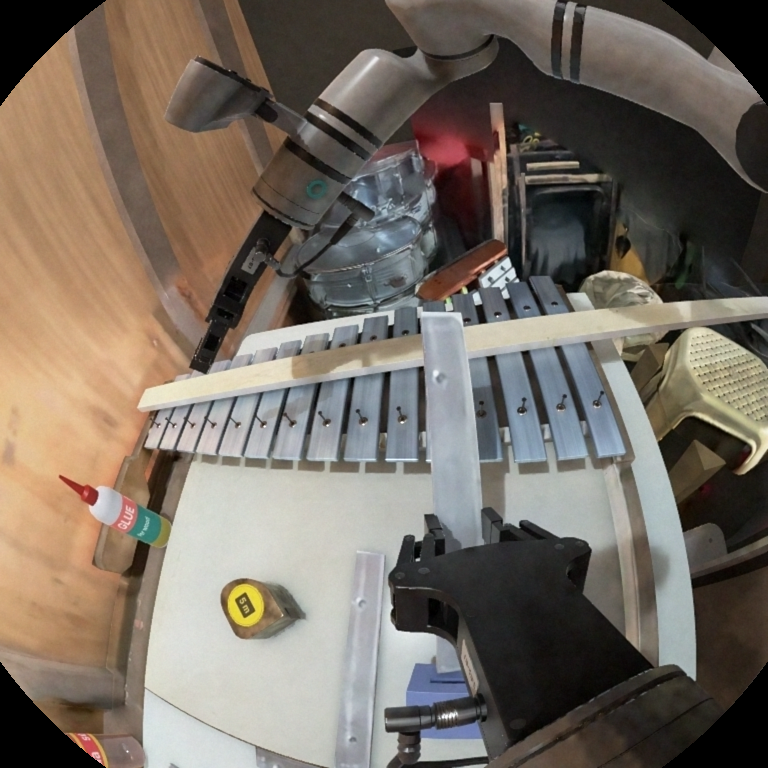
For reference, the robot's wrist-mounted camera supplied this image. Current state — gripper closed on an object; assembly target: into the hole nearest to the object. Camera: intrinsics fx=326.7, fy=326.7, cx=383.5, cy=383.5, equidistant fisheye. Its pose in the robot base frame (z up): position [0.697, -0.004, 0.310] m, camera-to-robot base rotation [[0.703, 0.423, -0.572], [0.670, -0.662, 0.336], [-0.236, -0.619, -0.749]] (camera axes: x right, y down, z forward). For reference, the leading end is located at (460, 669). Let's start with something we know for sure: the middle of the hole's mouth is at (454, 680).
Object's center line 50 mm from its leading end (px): (461, 609)
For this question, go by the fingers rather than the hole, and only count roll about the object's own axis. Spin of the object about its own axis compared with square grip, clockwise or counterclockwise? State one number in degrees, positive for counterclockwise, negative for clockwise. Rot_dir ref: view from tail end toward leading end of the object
2
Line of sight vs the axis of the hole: 51 degrees
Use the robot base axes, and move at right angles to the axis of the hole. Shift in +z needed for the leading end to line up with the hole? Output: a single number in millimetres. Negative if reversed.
7.2
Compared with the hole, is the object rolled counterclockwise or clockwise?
Counterclockwise
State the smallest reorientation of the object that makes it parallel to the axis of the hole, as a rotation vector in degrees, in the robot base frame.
[0, 0, -1]
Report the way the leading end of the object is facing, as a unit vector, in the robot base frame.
[0.58, -0.69, -0.43]
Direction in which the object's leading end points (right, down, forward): [0.05, 0.97, -0.24]
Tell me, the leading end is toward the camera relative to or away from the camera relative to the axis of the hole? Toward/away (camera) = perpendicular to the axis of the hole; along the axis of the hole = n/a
Away
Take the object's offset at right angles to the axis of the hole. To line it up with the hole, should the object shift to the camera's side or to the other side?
the camera's side
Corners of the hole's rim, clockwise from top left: (430, 677), (479, 677), (479, 683), (429, 683)
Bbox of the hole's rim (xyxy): [429, 677, 479, 683]
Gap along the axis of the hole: 4.5 mm
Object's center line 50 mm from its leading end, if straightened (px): (462, 609)
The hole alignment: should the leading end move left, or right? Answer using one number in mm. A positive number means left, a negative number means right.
3.2
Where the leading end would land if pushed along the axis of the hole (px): (460, 674)
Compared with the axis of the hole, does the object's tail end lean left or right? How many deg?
Left, 1 degree
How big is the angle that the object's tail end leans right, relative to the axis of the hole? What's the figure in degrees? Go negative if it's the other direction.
-1
